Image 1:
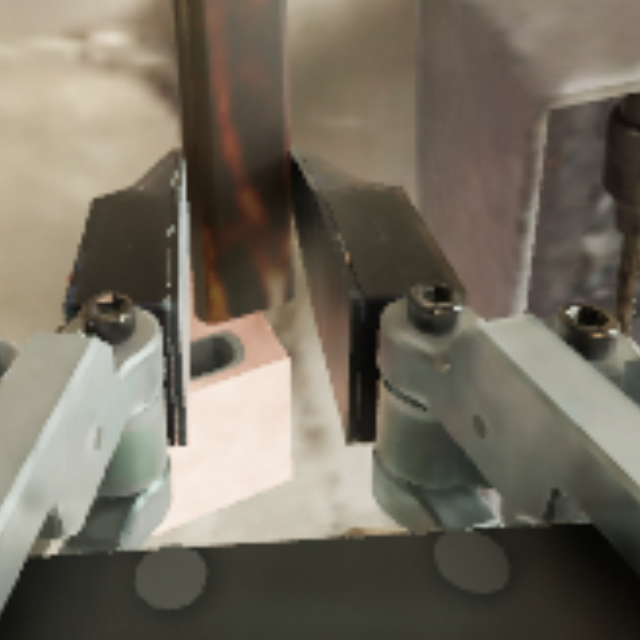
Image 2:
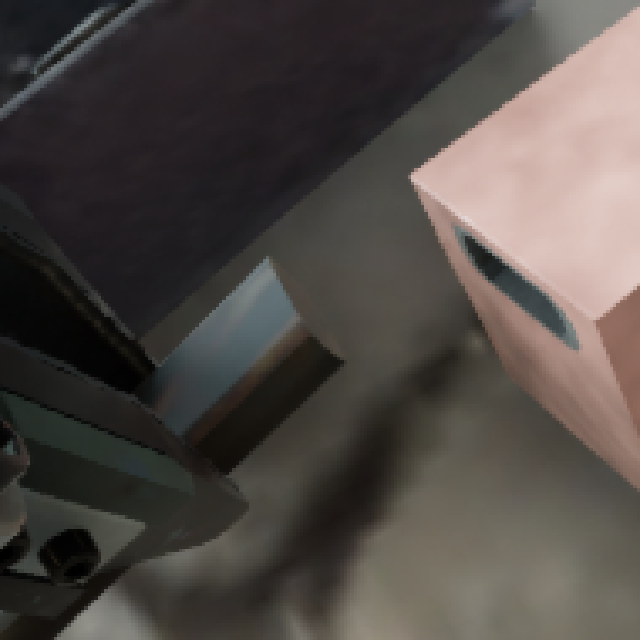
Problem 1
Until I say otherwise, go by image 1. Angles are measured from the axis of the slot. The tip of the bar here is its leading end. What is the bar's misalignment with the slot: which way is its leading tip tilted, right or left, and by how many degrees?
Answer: Left, 2 degrees

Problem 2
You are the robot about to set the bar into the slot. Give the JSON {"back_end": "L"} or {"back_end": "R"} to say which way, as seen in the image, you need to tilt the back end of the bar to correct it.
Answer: {"back_end": "L"}

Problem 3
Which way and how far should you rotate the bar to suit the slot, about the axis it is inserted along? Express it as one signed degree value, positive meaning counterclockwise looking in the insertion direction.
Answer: -6°

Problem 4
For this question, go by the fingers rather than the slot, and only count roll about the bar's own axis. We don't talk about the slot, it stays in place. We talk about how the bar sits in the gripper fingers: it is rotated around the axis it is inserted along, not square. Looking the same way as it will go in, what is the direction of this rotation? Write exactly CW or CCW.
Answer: CCW

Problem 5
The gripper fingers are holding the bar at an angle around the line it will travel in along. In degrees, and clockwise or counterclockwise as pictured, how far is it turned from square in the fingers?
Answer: 25 degrees, counterclockwise

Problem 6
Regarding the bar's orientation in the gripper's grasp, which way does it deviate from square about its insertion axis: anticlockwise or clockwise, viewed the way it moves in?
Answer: Anticlockwise

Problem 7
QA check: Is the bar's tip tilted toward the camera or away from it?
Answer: The tip is tilted 15° toward the camera.

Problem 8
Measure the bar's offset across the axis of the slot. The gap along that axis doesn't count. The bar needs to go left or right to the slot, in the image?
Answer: Left

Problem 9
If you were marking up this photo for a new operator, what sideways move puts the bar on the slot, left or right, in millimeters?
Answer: Left, 12 mm

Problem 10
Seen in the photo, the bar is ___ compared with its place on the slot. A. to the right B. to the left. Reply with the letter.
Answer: A

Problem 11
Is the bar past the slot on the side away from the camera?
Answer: No

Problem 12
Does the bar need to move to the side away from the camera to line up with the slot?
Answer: Yes
